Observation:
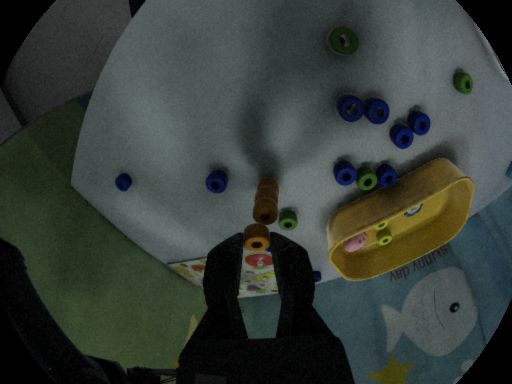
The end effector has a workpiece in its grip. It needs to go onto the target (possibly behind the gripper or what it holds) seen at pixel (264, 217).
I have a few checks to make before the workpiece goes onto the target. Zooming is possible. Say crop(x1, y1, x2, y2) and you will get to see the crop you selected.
crop(230, 150, 330, 250)
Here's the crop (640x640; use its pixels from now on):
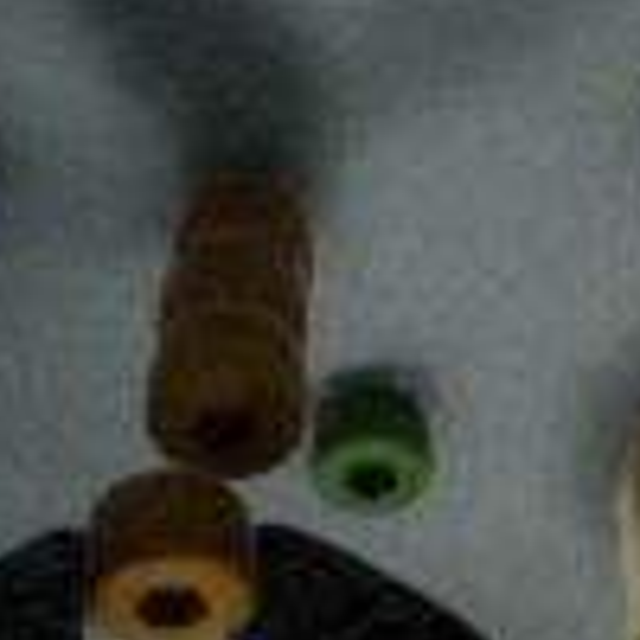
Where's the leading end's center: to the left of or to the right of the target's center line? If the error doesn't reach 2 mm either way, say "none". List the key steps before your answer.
Leading end at x=168, y=515, target at x=223, y=433
Gap along the axis ≈ 11.4 mm
Pushed straight on, it lands at x=175, y=464
Its miss has a component of 44.2 px to the left
Scale that way ≈ 5.85 px/mm
Offset = 44.2 / 5.85 = 7.6 mm
Answer: Left
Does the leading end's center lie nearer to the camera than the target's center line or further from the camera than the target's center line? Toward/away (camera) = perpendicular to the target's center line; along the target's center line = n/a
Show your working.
Leading end at x=168, y=515, target at x=223, y=433
Gap along the axis ≈ 11.4 mm
Pushed straight on, it lands at x=175, y=464
Its miss has a component of 35.9 px further from the camera
Scale that way ≈ 3.88 px/mm
Offset = 35.9 / 3.88 = 9.3 mm
Answer: Further
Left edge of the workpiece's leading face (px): x=89, y=514
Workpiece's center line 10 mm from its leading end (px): x=170, y=562
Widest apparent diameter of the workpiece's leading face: 158 px
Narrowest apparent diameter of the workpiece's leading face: 99 px
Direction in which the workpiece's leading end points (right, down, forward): [-0.03, -0.63, 0.77]
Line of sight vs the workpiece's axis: 51 degrees
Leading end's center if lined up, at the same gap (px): x=218, y=485
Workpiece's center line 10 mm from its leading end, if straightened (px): x=163, y=563
